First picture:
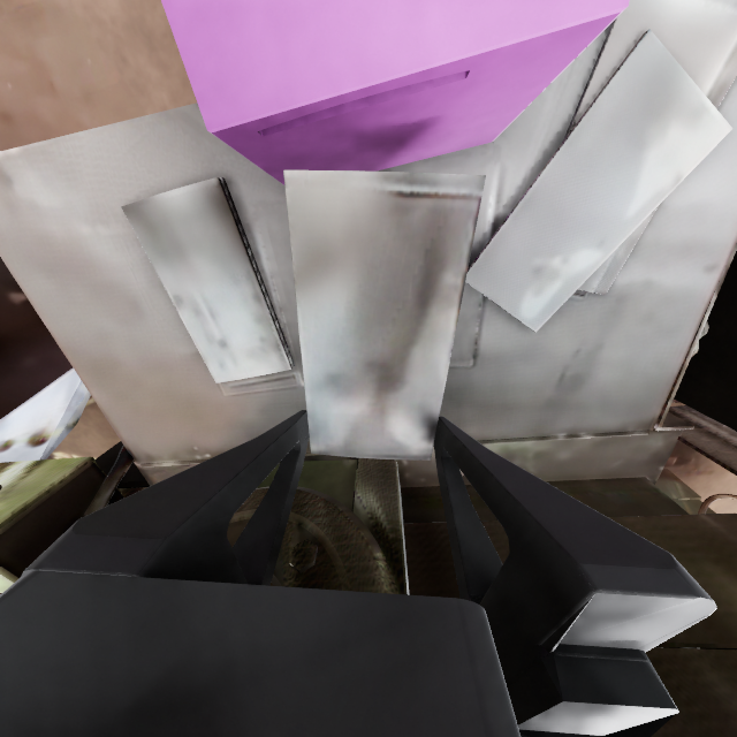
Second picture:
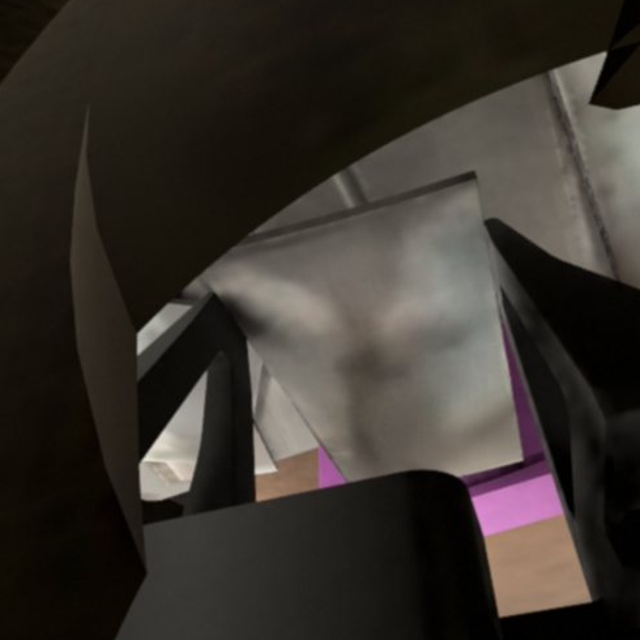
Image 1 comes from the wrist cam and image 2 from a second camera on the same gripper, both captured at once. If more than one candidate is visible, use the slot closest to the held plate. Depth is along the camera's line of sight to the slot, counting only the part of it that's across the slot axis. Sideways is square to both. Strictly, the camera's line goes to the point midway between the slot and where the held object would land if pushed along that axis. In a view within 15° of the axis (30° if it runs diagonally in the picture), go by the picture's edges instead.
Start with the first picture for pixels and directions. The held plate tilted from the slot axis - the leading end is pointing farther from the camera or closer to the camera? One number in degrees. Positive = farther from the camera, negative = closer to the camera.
0

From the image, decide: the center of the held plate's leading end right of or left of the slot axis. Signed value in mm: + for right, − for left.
4.4

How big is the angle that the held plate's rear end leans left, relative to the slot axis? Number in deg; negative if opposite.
13

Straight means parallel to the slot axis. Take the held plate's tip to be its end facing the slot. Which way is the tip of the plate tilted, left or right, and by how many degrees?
Right, 13 degrees

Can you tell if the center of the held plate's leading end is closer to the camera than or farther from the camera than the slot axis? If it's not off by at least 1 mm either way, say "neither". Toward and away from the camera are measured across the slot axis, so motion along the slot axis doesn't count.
Closer
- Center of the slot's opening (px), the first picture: [358, 104]
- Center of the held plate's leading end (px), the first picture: [383, 173]
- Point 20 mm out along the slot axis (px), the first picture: [371, 188]
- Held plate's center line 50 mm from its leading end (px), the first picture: [376, 333]
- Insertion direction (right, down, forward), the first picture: [-0.19, -0.89, -0.41]
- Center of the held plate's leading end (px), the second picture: [437, 476]
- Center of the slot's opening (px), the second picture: [465, 482]
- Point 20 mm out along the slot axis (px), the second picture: [444, 460]
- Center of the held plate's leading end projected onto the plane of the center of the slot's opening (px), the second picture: [456, 495]
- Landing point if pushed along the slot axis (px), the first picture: [372, 92]
